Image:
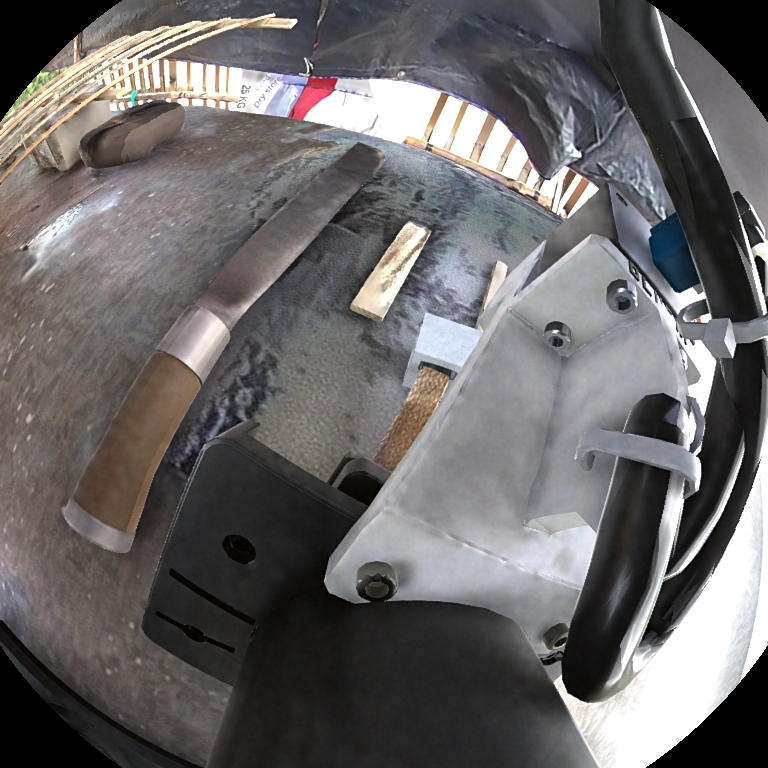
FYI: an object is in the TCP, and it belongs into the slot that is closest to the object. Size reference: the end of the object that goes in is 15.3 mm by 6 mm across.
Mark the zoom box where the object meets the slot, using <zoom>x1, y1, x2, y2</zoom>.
<zoom>380, 350, 520, 490</zoom>
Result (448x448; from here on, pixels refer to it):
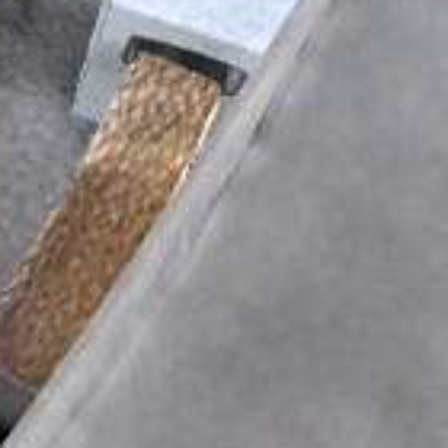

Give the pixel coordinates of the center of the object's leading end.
(180,74)

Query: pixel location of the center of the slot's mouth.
(184,65)

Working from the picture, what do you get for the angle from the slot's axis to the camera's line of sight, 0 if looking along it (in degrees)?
57°

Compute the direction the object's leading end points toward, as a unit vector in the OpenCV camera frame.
[0.47, -0.82, 0.32]

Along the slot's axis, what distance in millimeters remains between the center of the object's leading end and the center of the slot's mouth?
2.0 mm

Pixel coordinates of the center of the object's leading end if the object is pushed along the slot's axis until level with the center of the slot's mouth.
(183,64)

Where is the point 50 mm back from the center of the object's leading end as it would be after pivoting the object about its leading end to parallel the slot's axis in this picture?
(107,363)

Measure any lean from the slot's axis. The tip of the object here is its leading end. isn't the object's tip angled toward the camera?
yes

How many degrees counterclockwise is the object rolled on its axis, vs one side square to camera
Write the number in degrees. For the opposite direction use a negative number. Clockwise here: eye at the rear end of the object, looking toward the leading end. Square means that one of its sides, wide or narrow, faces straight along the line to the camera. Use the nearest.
+8

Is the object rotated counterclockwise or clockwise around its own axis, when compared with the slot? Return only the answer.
Counterclockwise

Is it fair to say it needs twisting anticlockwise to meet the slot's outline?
No

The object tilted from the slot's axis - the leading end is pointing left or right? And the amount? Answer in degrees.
Right, 12°

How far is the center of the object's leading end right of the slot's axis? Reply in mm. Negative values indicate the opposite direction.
-0.2
